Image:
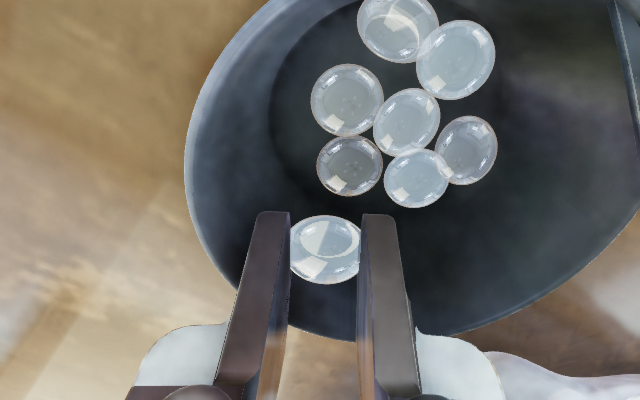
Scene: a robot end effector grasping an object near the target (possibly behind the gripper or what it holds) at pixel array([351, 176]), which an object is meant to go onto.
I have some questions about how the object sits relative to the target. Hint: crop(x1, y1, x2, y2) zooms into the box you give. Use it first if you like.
crop(230, 140, 400, 310)
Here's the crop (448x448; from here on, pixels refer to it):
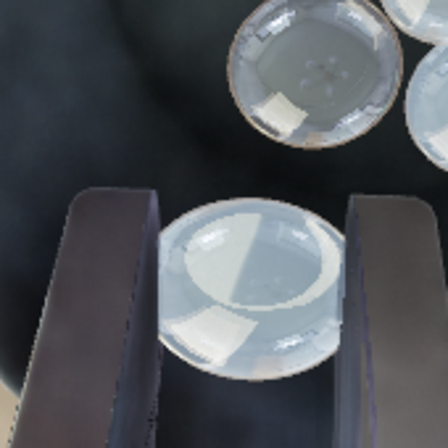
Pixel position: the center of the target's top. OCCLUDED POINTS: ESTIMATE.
(319, 95)
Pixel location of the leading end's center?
(253, 261)
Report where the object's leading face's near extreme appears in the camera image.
(242, 186)
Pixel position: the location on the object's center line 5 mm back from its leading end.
(251, 305)
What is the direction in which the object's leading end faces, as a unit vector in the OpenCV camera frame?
[0.05, -0.66, 0.75]
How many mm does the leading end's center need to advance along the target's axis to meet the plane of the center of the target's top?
24.1 mm
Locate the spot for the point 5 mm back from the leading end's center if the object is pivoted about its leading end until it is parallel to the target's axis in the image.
(254, 299)
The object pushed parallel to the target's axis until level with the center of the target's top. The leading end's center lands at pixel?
(248, 119)
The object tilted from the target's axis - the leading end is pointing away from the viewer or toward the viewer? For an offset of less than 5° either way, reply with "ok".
Toward
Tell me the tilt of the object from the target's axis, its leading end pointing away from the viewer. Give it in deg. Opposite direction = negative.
-7.7
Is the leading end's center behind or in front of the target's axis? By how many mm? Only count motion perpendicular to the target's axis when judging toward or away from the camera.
2.2 mm behind
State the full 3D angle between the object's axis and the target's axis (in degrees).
8.7
